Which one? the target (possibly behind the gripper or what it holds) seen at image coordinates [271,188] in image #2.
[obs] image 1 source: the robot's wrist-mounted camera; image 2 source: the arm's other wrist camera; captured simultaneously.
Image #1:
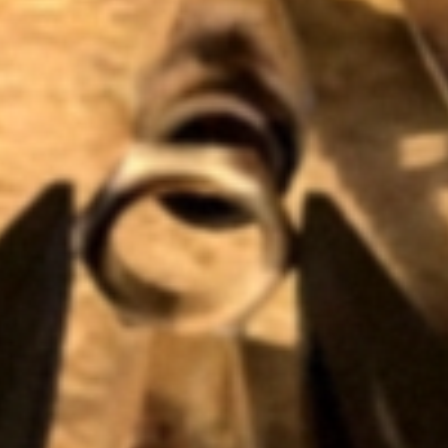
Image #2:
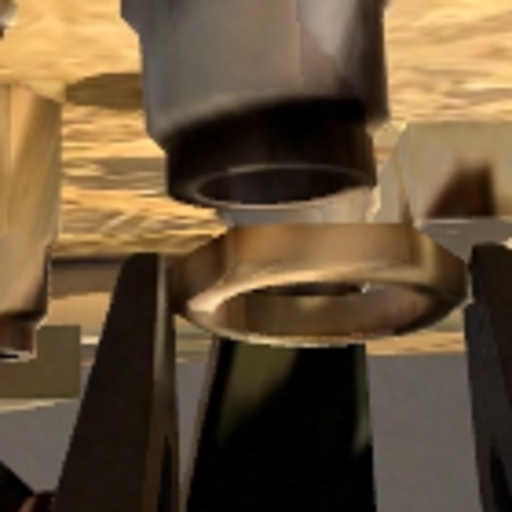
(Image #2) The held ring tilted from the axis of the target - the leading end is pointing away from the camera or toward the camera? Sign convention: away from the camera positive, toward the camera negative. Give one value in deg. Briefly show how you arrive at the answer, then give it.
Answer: If it were straight, the held ring would be seen about 81° from end-on
It's seen about 73° from end-on
Its back end leans 81 - 73 = 8° toward the camera, so its leading end points away from the camera
Final answer: 8
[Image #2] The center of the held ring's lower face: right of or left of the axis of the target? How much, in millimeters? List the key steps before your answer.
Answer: Leading end at (314, 268), target at (271, 188)
Gap along the axis ≈ 8.8 mm
Pushed straight on, it lands at (307, 176)
Its miss has a component of 36.7 px right
Scale that way ≈ 10.18 px/mm
Offset = 36.7 / 10.18 = 3.6 mm
Final answer: right, 3.6 mm
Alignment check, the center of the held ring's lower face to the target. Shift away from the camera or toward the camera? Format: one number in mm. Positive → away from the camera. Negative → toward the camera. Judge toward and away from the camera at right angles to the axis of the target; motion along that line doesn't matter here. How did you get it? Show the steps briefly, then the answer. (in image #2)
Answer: Image #2: leading end at (314, 268), target at (271, 188)
Image #1: leading end at (187, 230), target at (218, 161)
Let g be the gap along the axis, d the offset away from image #2's camera, and s the offset to the right in image #2
s ≈ 3.6 mm
In image #2 it looks 7.5 mm out along the axis: 0.97 g + 0.22 d = 7.5
In image #1 it looks 8.4 mm out along the axis: 0.5 g - 0.87 d - 0.01 s = 8.4
Solving: g = 8.8 mm, d = -4.6 mm
Final answer: 4.6
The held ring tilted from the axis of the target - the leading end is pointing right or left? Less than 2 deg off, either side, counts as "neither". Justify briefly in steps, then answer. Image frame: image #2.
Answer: Leading end at (314, 268)
10 mm back along its center line: (322, 379)
If it were straight, that would be at (323, 381)
The difference has a component of 1.6 px left
At about 11.17 px/mm, that's 1.6 / 11.17 = 0.1 mm
Its back end leans asin(0.1 / 10) = 1° that way, so its leading end points right
Final answer: neither
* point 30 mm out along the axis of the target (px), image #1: (214, 319)
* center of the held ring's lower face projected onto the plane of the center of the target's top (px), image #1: (191, 191)
